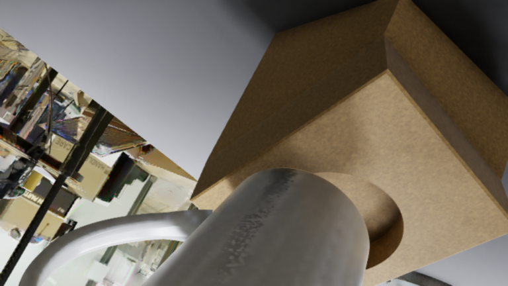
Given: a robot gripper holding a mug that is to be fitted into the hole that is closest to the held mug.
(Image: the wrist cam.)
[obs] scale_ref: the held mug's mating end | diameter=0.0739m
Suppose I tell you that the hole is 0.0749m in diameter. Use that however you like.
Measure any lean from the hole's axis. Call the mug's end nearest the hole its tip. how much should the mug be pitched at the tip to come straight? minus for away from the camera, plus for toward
+6°

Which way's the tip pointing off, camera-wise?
Away from the camera.

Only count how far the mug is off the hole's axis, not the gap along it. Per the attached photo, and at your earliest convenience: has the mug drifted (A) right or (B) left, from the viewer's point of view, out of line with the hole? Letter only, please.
B

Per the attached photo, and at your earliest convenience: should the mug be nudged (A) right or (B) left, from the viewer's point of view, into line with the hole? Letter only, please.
A

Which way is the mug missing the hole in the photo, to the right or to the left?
It's missing it to the left.

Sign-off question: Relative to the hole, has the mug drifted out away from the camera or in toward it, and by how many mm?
In toward the camera, 13.8 mm

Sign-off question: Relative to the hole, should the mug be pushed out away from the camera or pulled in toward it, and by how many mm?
Out away from the camera, 13.8 mm

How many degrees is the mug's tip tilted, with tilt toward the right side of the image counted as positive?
13°

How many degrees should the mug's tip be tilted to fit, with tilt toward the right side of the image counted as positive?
-13°

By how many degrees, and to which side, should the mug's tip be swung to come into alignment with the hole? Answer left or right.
13 degrees, left
